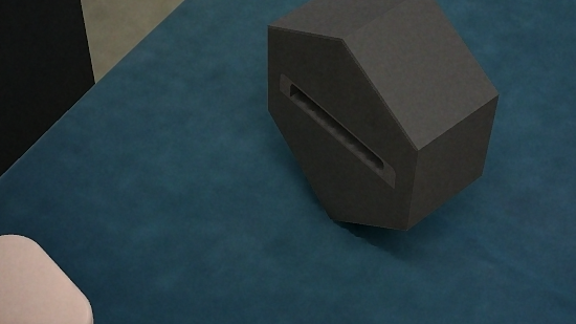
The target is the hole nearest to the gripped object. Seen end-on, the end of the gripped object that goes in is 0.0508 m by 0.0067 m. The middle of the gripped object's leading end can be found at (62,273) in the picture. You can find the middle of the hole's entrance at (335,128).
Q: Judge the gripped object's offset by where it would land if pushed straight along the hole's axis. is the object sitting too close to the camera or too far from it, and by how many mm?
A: too close to the camera, 14 mm
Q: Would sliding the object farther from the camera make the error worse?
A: No
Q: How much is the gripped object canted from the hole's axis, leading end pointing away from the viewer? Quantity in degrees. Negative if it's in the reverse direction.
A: 3
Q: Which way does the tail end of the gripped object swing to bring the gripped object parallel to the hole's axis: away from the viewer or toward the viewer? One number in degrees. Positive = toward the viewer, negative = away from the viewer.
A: -3
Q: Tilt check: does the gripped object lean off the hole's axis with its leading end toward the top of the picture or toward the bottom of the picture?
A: Down
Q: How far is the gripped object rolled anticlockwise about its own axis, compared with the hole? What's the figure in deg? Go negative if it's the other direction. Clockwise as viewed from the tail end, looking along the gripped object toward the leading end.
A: 1
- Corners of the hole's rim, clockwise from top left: (290,81), (384,161), (382,177), (290,97)
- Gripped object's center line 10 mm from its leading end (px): (36,289)
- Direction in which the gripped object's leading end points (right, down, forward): [0.73, -0.44, 0.51]
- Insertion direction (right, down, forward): [0.74, -0.49, 0.46]
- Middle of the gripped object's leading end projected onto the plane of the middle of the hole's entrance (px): (337,98)
